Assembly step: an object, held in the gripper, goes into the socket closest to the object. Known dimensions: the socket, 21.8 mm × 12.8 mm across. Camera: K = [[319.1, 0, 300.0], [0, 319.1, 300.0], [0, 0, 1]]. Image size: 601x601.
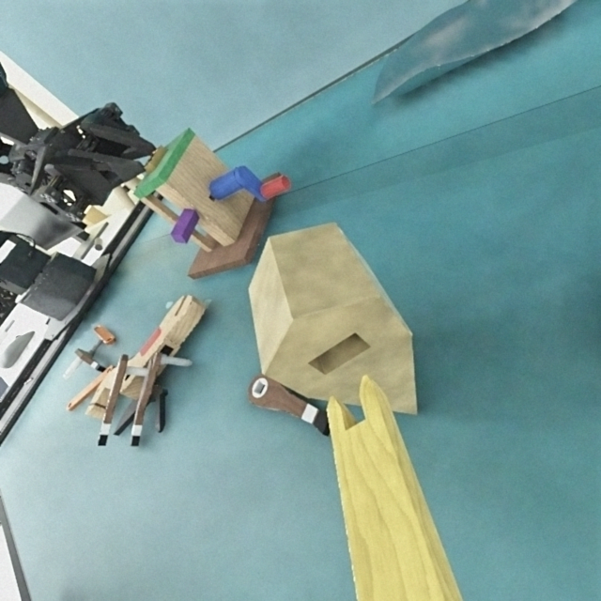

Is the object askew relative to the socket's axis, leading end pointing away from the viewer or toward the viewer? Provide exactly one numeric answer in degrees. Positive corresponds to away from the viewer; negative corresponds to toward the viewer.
14

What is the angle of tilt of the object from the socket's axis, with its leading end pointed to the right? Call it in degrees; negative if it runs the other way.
5

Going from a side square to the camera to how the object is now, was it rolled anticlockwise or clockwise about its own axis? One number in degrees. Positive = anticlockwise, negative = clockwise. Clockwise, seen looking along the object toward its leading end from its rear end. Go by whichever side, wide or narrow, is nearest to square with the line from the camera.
25

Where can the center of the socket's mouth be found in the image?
(339, 354)

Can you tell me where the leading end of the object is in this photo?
(353, 390)

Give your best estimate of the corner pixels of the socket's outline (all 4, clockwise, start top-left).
(307, 363), (355, 332), (371, 346), (325, 375)

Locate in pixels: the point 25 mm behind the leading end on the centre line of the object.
(371, 458)

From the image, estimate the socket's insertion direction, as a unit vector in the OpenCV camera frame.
[-0.22, -0.66, 0.72]

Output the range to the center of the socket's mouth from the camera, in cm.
12.4 cm

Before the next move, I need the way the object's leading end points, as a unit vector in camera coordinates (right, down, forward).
[-0.06, -0.51, 0.86]

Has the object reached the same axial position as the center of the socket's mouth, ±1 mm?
no

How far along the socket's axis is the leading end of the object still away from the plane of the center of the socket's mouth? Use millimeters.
15.7 mm

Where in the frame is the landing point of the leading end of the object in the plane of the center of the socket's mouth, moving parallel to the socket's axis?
(339, 355)

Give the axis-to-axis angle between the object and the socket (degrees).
15
